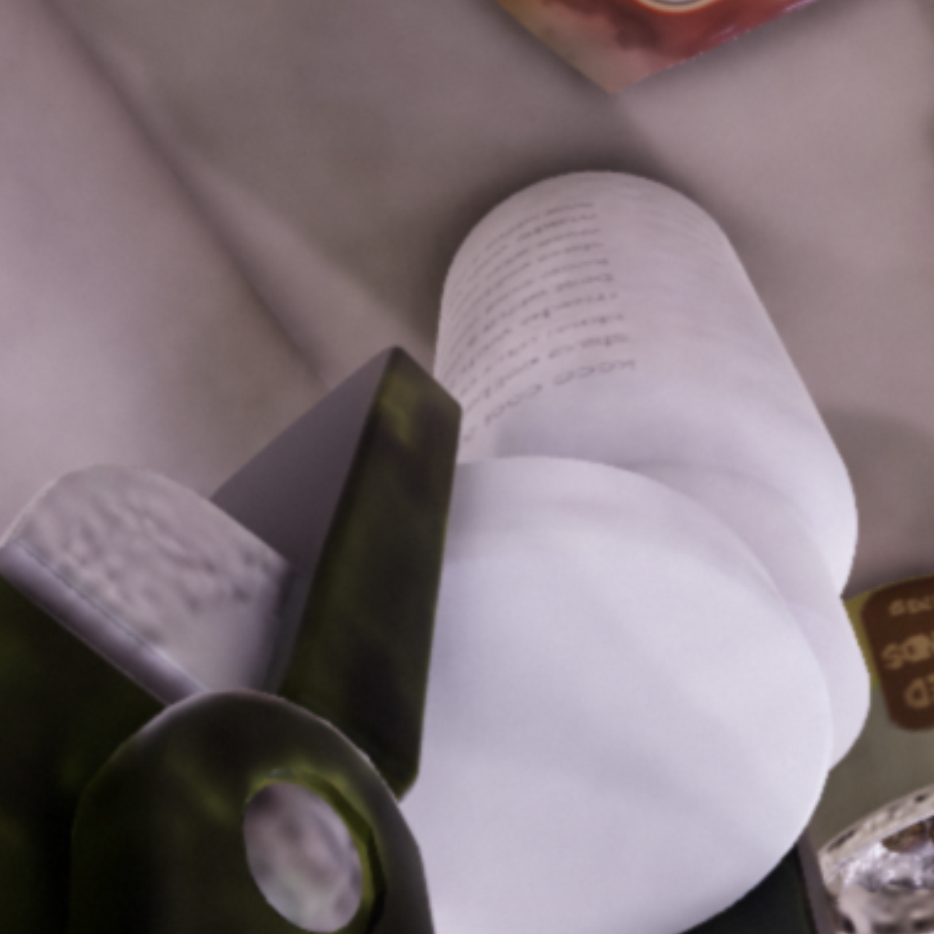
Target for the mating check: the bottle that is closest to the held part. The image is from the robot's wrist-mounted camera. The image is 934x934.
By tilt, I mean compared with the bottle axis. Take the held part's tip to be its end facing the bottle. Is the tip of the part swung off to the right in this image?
No.

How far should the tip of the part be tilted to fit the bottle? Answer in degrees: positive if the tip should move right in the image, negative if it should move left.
+5°

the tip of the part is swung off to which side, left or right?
left

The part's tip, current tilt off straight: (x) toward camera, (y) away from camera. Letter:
y

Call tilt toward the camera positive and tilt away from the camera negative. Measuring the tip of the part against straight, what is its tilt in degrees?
-10°

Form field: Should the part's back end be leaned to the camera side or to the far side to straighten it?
The back end should be leaned 10° to the far side.

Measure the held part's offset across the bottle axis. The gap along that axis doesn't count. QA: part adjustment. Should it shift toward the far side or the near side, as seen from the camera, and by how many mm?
Far side, 15 mm

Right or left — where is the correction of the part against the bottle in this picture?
Right

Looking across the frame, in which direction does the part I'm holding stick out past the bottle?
To the left.
